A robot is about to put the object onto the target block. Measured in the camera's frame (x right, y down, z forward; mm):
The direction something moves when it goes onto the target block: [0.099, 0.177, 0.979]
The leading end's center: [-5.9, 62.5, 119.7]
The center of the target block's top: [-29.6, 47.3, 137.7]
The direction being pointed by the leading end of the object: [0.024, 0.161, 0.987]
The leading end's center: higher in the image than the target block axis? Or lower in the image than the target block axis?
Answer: Lower

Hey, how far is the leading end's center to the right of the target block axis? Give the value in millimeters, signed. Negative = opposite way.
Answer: 25.1

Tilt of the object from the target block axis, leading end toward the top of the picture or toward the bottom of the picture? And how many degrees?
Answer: 1° up
